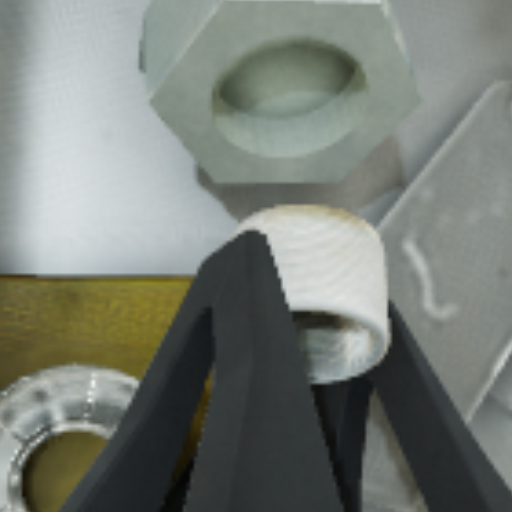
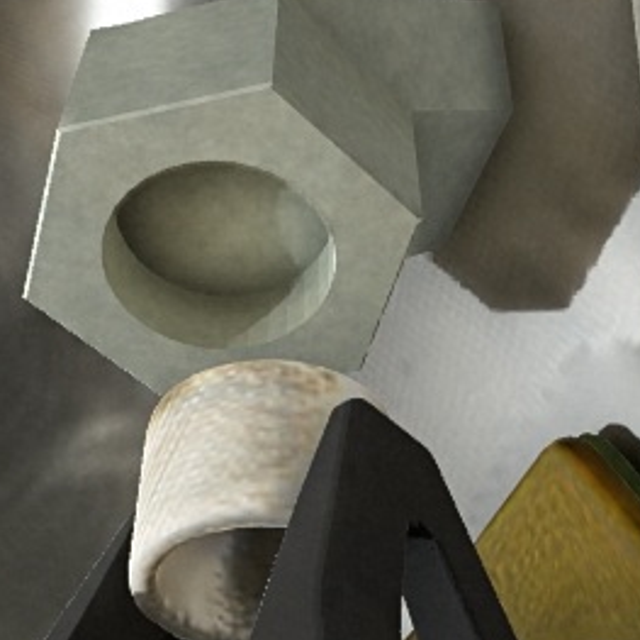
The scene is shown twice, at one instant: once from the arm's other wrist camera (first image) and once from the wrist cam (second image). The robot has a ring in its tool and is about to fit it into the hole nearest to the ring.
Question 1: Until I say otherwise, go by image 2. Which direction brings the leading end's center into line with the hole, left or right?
left

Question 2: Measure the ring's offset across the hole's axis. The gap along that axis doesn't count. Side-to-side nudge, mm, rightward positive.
-8.6 mm

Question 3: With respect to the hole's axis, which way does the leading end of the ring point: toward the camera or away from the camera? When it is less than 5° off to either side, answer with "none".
toward

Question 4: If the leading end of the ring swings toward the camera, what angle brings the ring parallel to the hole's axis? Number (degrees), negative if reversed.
-9
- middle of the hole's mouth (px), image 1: [290, 102]
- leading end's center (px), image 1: [305, 251]
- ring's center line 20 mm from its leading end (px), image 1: [303, 347]
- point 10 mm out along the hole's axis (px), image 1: [296, 136]
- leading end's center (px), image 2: [272, 437]
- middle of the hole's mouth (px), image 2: [218, 259]
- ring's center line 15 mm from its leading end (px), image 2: [267, 548]
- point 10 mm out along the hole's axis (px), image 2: [213, 305]
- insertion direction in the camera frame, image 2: [-0.02, -0.55, 0.84]
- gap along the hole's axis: 31.5 mm
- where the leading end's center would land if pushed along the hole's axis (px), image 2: [280, 275]
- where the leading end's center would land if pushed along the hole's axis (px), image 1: [284, 133]

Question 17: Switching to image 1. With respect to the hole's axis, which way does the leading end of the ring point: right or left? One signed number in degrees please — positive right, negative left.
9

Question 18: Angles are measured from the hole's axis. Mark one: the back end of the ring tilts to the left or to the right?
left
